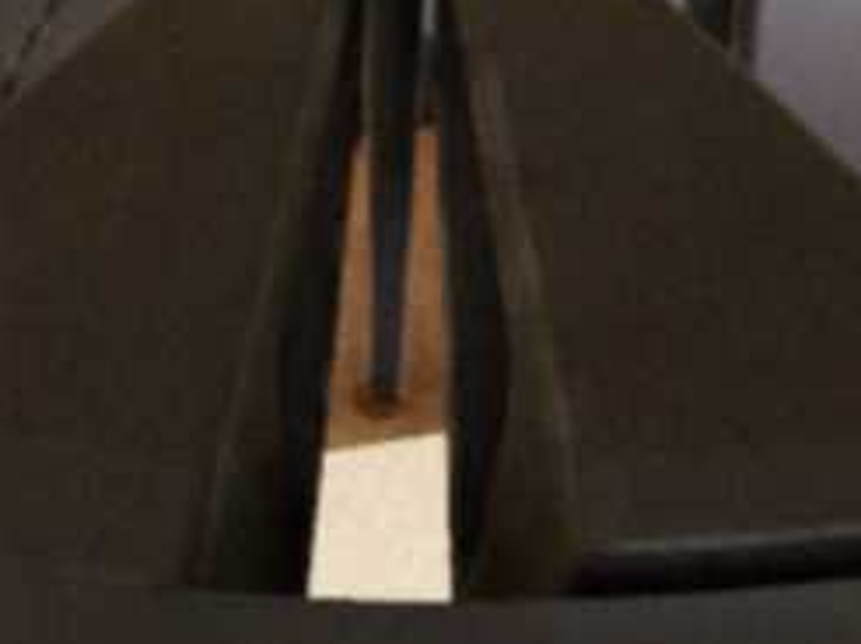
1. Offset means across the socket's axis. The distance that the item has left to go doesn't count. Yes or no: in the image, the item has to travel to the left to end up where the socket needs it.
Yes
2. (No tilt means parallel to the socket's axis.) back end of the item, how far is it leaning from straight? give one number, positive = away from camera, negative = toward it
-4°
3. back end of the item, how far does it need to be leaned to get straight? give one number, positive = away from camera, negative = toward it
+4°
